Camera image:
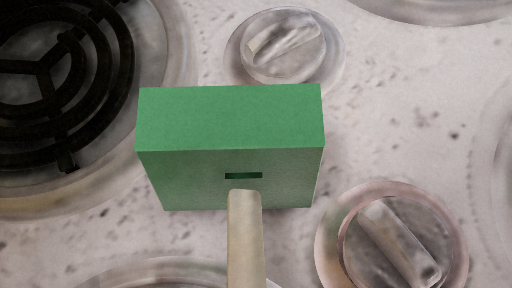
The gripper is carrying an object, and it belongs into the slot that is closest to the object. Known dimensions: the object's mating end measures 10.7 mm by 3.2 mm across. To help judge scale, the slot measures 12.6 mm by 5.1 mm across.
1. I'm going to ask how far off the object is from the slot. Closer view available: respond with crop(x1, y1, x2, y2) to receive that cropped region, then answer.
crop(160, 138, 310, 288)
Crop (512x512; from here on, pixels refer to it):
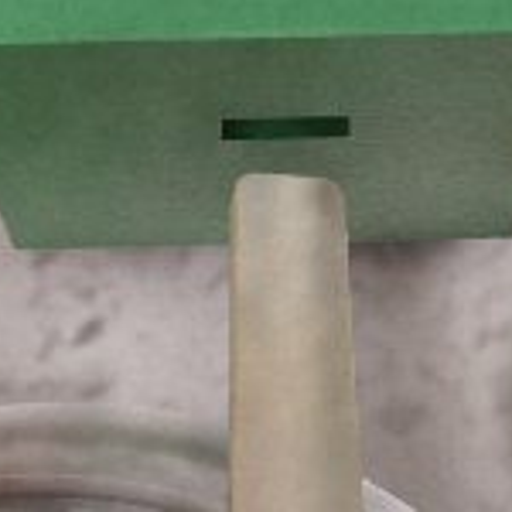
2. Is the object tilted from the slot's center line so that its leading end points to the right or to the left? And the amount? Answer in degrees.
right, 1°
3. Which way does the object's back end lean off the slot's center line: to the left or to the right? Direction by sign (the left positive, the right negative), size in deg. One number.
1
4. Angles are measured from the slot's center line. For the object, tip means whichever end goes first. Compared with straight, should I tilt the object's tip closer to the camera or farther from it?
Closer to the camera.
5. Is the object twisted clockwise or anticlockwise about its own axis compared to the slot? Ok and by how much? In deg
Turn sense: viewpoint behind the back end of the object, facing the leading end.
clockwise, 10°
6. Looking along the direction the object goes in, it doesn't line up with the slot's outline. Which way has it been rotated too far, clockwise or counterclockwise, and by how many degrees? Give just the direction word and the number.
clockwise 10
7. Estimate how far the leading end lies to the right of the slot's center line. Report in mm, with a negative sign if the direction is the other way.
0.2
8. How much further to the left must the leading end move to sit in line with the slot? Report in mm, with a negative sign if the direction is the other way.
0.2
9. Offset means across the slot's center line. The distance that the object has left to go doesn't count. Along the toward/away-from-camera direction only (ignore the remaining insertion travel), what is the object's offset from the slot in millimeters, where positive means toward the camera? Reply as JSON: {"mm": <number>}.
{"mm": 2.4}
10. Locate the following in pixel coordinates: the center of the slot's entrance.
(284, 128)
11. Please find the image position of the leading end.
(287, 182)
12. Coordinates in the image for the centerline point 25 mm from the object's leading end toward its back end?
(287, 440)
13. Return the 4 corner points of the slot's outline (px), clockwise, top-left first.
(217, 119), (349, 116), (349, 137), (221, 140)
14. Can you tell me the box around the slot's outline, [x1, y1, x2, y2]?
[217, 116, 349, 140]
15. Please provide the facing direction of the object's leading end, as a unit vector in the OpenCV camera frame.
[-0.01, -0.85, 0.52]
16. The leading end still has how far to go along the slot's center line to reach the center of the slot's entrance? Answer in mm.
6.6 mm
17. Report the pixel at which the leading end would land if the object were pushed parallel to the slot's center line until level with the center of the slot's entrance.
(286, 118)
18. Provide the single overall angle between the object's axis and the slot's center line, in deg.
5°
